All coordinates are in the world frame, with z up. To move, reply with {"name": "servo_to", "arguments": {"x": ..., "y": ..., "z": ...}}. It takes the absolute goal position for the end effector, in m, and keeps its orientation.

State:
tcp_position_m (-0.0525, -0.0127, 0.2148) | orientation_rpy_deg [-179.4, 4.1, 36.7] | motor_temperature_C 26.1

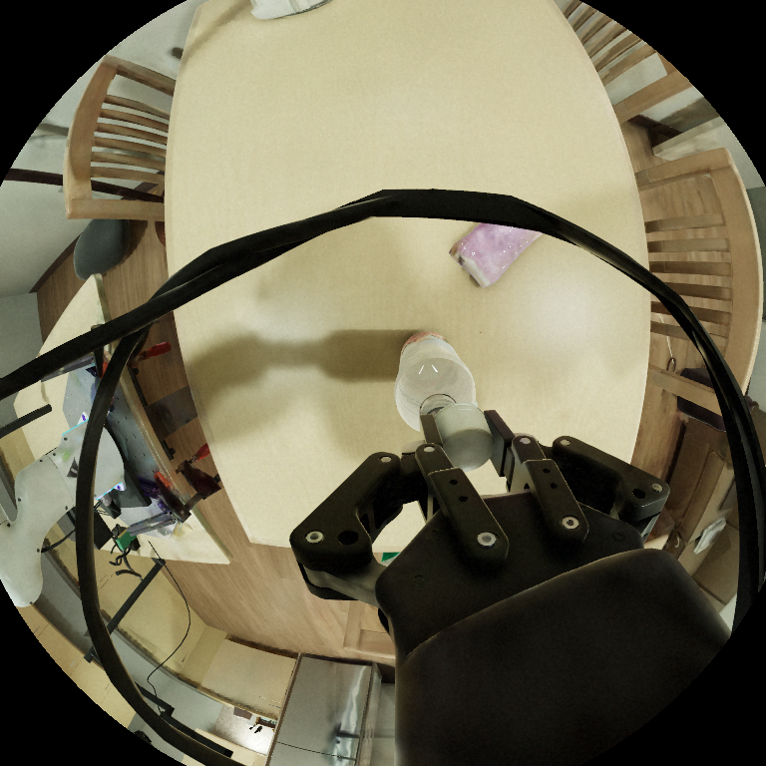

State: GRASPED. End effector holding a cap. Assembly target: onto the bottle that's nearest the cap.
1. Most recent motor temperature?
26.1 C

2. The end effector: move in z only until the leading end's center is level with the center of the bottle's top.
{"name": "servo_to", "arguments": {"x": -0.0525, "y": -0.0127, "z": 0.2050}}
